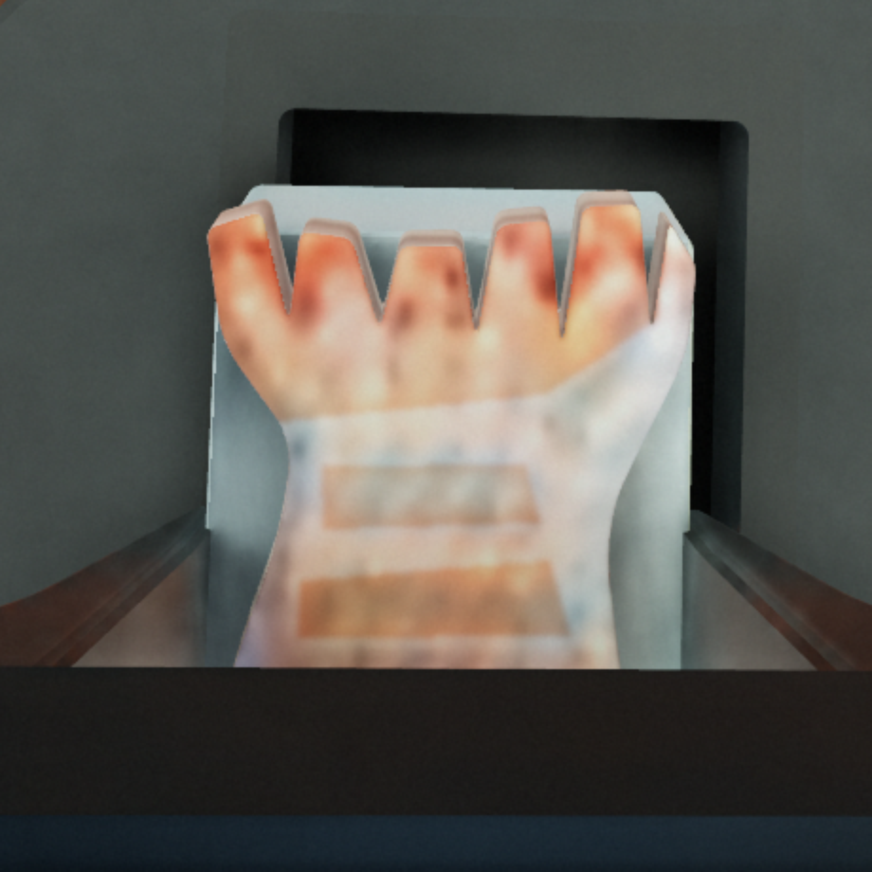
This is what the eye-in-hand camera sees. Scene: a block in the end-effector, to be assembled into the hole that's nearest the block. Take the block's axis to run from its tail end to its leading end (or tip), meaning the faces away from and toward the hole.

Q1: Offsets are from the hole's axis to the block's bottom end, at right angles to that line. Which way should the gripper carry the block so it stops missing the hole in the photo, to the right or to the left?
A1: It should carry it to the right.
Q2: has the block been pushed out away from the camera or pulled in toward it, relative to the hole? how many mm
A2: pushed out away from the camera, 3 mm
